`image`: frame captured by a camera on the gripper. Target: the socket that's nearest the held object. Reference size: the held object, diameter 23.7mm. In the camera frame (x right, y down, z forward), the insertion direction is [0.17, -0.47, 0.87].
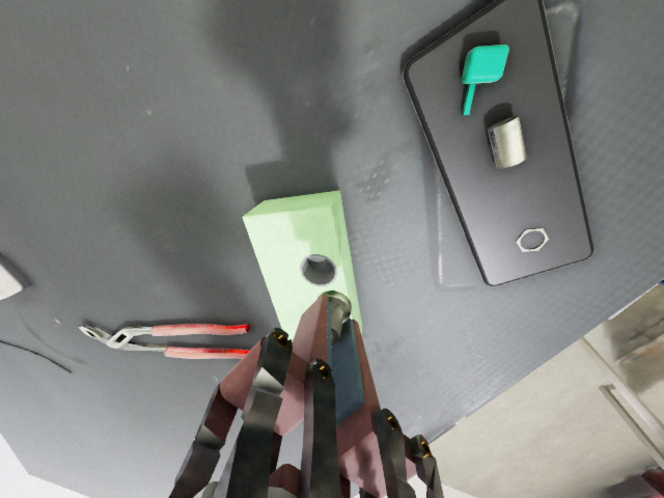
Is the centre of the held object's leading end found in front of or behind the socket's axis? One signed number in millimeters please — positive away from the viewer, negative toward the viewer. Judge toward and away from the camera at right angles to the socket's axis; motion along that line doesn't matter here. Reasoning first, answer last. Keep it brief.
Leading end at (334, 304), socket at (318, 270)
Gap along the axis ≈ 28.7 mm
Pushed straight in, it lands at (340, 280)
Its miss has a component of 2.2 px away from the viewer
Scale that way ≈ 1.06 px/mm
Offset = 2.2 / 1.06 = 2.1 mm
Answer: 2.1
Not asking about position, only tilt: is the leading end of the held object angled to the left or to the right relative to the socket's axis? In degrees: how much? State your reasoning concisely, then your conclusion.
Leading end at (334, 304)
10 mm back along its center line: (331, 315)
If it were straight, that would be at (331, 315)
The difference has a component of 0.3 px to the left
At about 1.57 px/mm, that's 0.3 / 1.57 = 0.2 mm
Its rear end leans asin(0.2 / 10) = 1° that way, so its leading end points to the right
Answer: Right, 1 degree
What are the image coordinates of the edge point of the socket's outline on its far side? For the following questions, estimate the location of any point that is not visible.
(314, 284)
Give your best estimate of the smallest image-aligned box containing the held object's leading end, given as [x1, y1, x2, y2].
[317, 290, 351, 318]
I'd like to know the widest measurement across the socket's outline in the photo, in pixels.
35 px
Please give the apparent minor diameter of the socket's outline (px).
28 px
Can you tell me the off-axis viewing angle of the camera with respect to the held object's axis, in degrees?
42 degrees
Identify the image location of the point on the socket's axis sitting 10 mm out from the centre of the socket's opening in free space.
(315, 278)
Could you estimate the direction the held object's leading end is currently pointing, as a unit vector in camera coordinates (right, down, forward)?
[0.19, -0.46, 0.87]
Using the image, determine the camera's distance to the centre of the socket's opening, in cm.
19.3 cm
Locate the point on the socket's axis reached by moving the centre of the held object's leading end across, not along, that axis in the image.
(309, 294)
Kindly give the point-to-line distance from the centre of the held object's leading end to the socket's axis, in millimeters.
18.3 mm
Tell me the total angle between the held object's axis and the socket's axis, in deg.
1 degree
